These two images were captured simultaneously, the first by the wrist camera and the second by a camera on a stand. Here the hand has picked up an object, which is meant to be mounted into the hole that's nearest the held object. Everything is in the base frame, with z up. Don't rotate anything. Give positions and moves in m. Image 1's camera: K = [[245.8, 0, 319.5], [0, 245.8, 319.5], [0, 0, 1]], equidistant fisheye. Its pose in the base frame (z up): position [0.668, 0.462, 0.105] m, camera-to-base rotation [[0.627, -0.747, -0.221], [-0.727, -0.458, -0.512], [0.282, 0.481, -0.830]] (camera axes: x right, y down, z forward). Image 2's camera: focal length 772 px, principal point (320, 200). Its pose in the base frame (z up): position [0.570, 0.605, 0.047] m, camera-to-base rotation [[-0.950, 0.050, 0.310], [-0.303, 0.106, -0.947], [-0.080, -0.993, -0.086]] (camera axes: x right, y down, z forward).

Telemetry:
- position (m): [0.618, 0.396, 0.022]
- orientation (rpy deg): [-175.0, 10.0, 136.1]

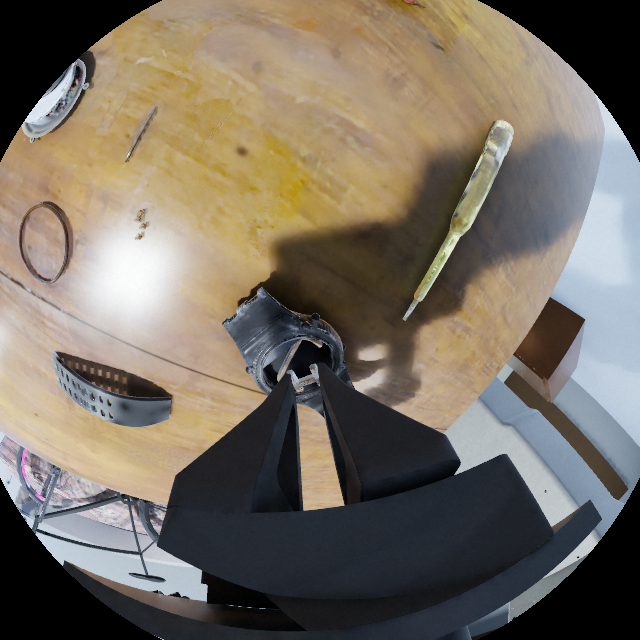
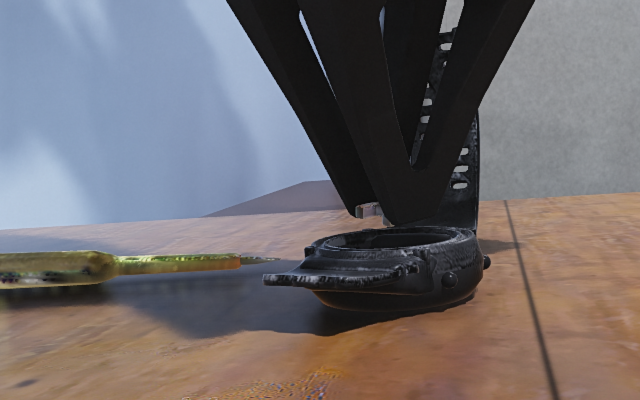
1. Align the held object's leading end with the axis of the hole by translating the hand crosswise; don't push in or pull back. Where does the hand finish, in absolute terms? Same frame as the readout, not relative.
[0.617, 0.397, 0.022]
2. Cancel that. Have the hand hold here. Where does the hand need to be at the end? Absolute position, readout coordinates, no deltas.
[0.618, 0.396, 0.022]
